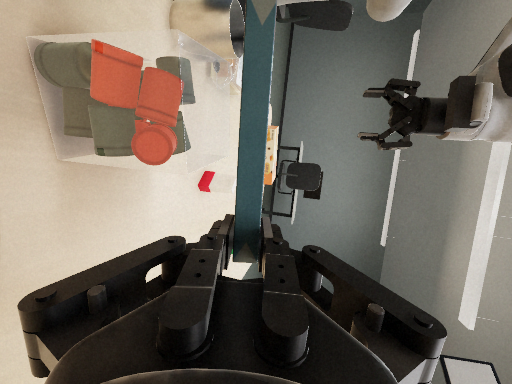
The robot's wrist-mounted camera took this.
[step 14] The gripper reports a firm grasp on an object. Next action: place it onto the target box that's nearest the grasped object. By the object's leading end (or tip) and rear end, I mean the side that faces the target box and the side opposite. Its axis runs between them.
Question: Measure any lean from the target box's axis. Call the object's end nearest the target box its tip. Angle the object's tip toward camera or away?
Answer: away

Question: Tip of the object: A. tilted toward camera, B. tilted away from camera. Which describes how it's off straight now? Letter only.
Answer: A

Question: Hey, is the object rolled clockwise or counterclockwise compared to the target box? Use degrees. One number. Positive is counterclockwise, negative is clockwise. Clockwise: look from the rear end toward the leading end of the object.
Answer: -7

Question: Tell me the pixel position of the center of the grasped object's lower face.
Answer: (245, 143)

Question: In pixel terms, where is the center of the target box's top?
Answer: (211, 111)

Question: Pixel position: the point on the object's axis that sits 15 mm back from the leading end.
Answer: (264, 145)

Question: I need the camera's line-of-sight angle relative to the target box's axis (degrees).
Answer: 65 degrees

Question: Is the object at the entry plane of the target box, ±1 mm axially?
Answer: no

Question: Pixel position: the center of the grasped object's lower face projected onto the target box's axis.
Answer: (246, 112)

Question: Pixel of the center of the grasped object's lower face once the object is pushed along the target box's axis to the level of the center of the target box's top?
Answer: (211, 141)

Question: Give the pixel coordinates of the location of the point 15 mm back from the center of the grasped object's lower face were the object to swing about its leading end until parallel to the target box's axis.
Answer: (263, 145)
